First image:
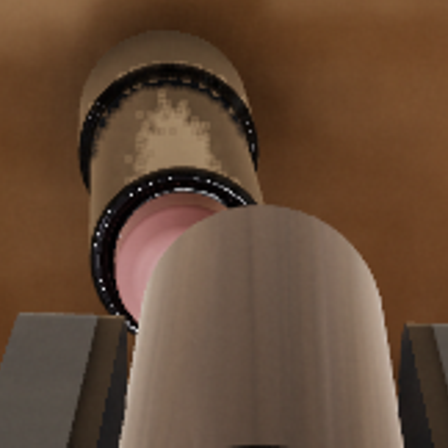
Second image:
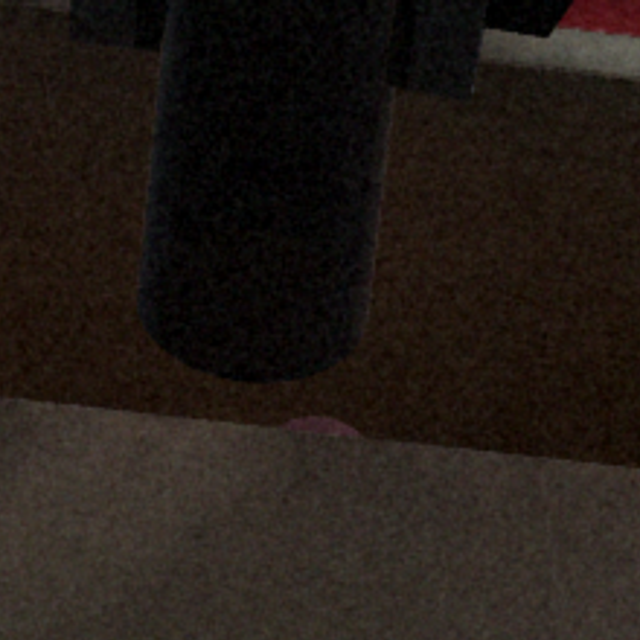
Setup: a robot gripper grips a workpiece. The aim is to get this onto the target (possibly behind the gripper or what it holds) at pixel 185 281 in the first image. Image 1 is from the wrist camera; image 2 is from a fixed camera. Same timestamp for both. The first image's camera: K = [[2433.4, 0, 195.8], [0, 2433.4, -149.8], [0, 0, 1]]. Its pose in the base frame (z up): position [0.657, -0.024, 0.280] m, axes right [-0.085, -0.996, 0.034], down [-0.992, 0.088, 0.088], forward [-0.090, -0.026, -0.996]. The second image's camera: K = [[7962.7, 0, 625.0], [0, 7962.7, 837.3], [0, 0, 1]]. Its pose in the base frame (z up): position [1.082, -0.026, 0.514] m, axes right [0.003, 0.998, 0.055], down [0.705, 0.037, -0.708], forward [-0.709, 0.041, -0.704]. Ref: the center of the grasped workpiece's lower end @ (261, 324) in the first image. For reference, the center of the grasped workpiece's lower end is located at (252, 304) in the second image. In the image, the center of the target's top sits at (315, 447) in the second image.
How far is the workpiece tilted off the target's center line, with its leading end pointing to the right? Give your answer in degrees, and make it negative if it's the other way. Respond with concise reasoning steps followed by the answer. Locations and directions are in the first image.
Leading end at (261, 324)
20 mm back along its center line: (261, 404)
If it were straight, that would be at (279, 406)
The difference has a component of 17.2 px to the left
At about 14.59 px/mm, that's 17.2 / 14.59 = 1.2 mm
Its rear end leans asin(1.2 / 20) = 3° that way, so its leading end points to the right
Answer: 3
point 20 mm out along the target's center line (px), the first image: (193, 351)
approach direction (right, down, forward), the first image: [-0.03, -0.09, 1.00]
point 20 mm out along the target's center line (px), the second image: (322, 259)
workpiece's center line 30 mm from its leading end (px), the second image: (284, 13)
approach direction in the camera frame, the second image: [-0.06, 0.71, 0.70]
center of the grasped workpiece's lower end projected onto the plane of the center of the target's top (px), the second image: (248, 446)
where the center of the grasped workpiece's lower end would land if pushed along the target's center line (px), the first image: (250, 272)
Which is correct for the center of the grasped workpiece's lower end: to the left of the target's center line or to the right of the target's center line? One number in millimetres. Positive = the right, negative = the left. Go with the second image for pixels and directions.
-5.4
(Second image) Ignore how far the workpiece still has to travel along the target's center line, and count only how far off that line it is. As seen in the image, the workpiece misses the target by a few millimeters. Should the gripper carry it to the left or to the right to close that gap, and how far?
To the right, 5.4 mm
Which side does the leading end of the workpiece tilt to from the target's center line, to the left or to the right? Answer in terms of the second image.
left
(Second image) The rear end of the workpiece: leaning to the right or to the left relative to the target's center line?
right
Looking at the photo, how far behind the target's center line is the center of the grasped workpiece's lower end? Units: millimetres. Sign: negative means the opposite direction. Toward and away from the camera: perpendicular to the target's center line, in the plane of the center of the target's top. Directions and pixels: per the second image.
-0.2
